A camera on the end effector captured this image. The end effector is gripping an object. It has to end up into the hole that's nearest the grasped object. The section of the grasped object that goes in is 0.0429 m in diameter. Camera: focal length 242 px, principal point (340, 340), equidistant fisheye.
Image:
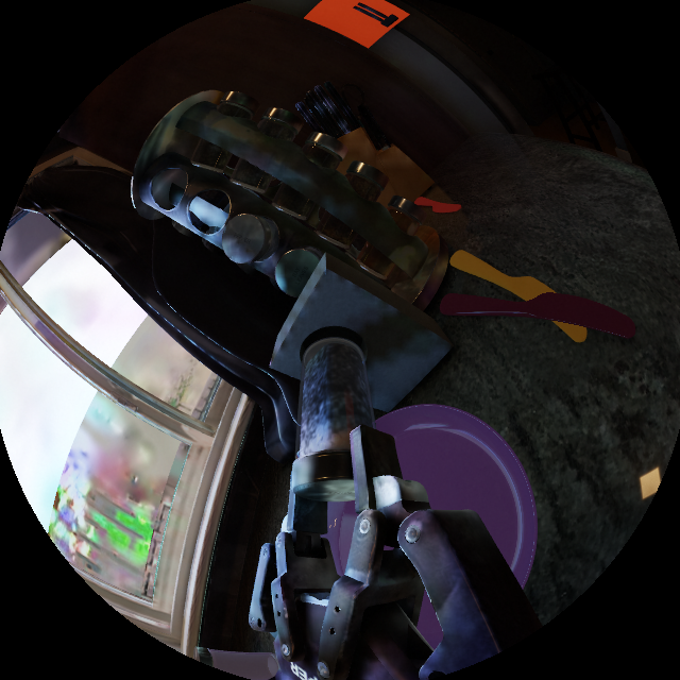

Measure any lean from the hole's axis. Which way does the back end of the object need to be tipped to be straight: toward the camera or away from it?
The back end needs to be tipped toward the camera.
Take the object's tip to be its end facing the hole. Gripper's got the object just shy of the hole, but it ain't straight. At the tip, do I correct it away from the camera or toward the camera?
Away
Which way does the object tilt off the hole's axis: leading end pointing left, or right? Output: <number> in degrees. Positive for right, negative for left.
+1
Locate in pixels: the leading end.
(333, 359)
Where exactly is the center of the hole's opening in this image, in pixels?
(333, 355)
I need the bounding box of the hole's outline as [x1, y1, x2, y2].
[299, 325, 367, 380]
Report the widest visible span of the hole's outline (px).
68 px
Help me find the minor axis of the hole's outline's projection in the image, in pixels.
54 px
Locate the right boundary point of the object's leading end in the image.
(363, 357)
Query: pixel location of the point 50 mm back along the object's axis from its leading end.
(336, 420)
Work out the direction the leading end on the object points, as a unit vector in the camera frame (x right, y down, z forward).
[-0.05, -0.63, 0.77]
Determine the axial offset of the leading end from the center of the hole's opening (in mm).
4.3 mm
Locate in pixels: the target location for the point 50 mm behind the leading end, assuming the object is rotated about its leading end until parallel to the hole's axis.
(337, 415)
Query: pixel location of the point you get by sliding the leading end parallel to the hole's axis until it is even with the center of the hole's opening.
(333, 355)
